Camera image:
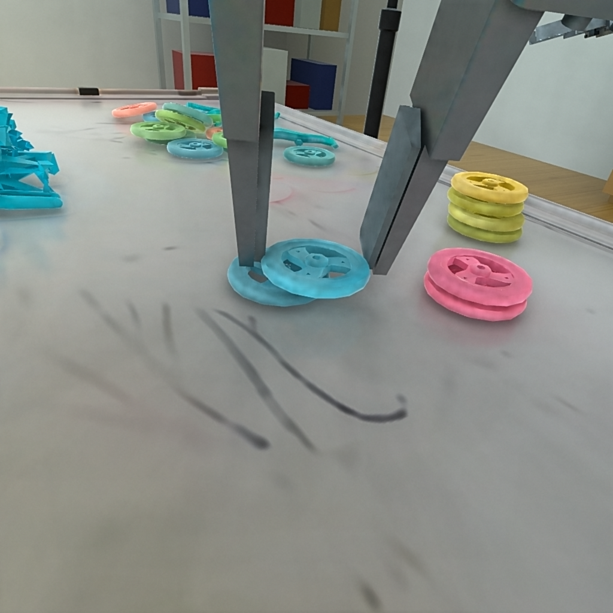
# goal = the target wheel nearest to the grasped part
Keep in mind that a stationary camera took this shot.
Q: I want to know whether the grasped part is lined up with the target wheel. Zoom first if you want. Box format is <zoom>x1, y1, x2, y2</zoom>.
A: <zoom>180, 170, 500, 490</zoom>
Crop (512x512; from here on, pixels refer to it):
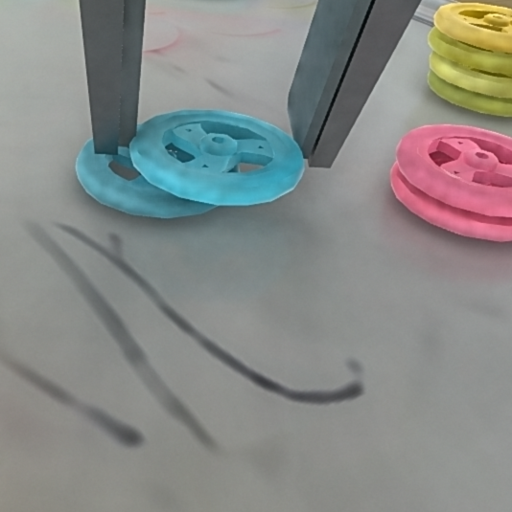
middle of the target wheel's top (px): [160, 155]
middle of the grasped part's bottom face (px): [215, 165]
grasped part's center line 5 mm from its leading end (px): [219, 140]
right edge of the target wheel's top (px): [240, 162]
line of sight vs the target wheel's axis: 62 degrees
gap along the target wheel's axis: 2 mm
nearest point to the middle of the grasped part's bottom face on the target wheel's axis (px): [160, 145]

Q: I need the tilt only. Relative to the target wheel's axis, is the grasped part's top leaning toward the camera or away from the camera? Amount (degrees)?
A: away, 1 degree

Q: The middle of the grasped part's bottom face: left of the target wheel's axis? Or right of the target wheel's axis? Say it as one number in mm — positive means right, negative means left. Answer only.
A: 10

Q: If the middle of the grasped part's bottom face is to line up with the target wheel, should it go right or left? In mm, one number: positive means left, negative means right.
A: 10

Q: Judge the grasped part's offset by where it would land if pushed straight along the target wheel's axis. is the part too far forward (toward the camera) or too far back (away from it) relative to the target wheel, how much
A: too far forward, 6 mm
